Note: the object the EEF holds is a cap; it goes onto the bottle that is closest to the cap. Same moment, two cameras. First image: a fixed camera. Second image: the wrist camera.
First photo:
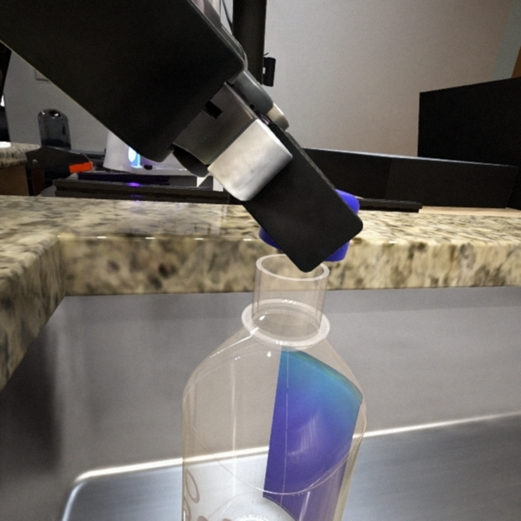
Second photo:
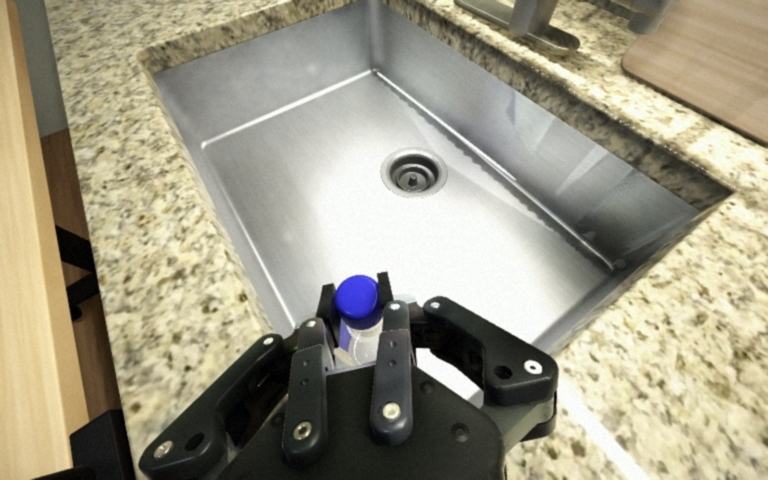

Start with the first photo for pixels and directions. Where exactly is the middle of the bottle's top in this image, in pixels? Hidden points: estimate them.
[292, 266]
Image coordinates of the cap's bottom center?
[301, 245]
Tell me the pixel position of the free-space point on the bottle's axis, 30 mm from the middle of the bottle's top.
[303, 177]
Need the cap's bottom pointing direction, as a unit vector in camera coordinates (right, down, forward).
[-0.23, 0.92, 0.31]
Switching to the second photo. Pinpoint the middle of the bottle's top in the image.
[365, 312]
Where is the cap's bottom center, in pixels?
[362, 307]
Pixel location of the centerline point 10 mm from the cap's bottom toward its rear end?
[360, 300]
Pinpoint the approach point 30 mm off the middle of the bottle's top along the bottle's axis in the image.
[360, 300]
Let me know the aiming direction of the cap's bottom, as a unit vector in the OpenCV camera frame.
[0.10, 0.58, 0.81]
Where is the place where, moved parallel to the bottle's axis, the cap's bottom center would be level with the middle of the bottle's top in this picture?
[363, 310]
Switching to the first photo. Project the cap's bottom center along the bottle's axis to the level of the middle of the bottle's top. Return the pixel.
[298, 266]
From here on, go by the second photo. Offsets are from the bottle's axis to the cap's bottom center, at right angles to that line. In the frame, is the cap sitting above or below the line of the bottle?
Above
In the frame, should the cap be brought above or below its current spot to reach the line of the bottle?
Below
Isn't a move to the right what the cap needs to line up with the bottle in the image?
Yes
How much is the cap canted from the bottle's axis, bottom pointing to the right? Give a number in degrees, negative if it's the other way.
4
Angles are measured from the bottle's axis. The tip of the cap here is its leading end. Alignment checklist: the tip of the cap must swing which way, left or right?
left
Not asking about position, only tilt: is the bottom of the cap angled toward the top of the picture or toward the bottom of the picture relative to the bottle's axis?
down
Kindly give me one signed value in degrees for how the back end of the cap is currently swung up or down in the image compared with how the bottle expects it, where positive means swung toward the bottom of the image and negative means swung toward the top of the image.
-7°
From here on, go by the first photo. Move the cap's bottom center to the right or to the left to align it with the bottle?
left
